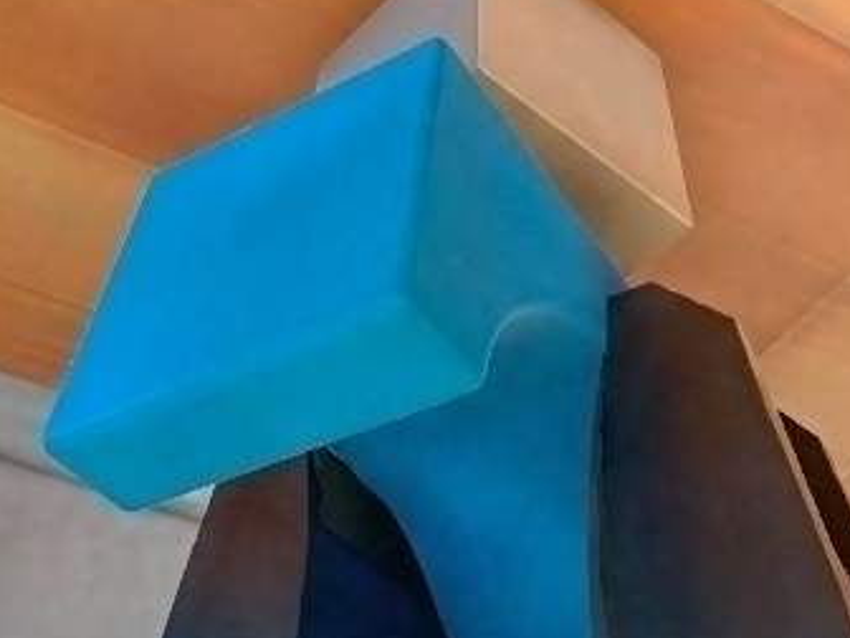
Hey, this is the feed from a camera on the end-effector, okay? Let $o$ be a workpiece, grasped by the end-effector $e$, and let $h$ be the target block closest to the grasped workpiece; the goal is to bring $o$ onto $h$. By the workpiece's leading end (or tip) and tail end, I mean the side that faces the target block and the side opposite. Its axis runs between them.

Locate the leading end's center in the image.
[482, 325]
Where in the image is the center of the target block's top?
[489, 236]
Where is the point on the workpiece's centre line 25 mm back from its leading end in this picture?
[462, 570]
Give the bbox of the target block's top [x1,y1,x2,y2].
[278, 62, 701, 374]
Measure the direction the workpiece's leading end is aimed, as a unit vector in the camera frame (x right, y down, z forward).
[0.04, -0.62, 0.79]
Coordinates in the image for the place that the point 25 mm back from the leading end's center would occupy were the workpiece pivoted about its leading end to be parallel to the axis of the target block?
[480, 570]
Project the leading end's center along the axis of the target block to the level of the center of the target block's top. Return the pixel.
[483, 256]
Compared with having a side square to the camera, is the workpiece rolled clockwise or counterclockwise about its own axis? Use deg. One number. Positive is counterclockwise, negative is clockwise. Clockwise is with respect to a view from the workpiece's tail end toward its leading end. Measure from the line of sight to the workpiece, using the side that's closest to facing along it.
35
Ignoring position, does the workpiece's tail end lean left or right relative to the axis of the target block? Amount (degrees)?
Left, 3 deg
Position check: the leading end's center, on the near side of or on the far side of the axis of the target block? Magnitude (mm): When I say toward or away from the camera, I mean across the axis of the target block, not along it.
Far side, 2.8 mm
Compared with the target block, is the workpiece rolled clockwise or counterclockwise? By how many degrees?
Clockwise, 16 deg
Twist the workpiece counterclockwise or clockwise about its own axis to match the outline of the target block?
Counterclockwise
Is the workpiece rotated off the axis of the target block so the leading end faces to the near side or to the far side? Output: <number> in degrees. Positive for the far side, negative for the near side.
0
